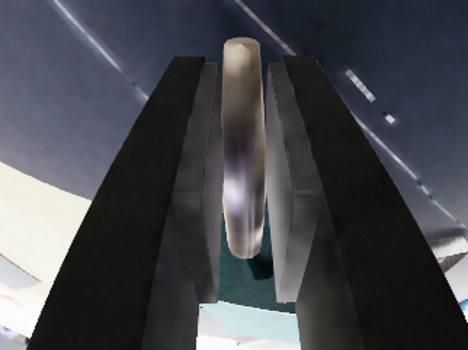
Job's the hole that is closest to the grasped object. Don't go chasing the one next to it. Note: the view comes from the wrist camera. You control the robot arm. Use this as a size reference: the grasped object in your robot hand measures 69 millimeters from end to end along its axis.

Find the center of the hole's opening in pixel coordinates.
x=261, y=263
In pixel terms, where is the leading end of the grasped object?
x=245, y=245
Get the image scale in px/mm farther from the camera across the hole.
2.5
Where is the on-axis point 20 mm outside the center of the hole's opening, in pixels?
x=252, y=236
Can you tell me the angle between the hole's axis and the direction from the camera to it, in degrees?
25°
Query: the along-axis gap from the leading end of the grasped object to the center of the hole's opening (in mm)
11 mm
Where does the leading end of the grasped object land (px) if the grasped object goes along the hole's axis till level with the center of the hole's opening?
x=250, y=259
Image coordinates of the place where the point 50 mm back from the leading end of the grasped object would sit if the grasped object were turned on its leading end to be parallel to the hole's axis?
x=204, y=133
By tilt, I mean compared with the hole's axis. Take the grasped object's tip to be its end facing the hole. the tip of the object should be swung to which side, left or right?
right
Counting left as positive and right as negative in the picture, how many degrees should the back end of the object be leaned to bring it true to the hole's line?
9°
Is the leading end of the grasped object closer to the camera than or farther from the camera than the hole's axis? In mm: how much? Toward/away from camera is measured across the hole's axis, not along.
Farther, 3 mm
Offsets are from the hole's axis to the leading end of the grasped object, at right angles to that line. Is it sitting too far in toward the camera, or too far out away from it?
Too far out away from it
